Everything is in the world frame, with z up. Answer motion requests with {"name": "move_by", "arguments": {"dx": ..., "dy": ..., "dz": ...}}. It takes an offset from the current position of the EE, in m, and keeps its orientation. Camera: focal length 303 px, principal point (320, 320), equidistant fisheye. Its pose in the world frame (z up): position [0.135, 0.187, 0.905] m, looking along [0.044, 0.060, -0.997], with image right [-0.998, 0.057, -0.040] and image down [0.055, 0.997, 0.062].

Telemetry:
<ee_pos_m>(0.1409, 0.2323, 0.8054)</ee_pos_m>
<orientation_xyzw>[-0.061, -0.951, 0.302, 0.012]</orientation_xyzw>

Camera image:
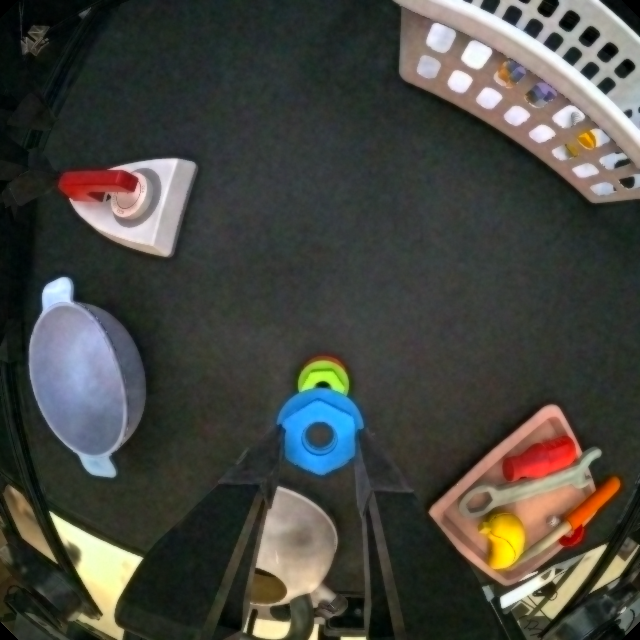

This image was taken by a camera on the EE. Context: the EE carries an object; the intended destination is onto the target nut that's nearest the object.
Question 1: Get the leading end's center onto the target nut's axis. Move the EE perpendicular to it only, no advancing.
{"name": "move_by", "arguments": {"dx": 0.0014, "dy": 0.0059, "dz": 0.0000}}
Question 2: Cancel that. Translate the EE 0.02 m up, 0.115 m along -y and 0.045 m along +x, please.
{"name": "move_by", "arguments": {"dx": 0.0450, "dy": -0.1150, "dz": 0.0200}}
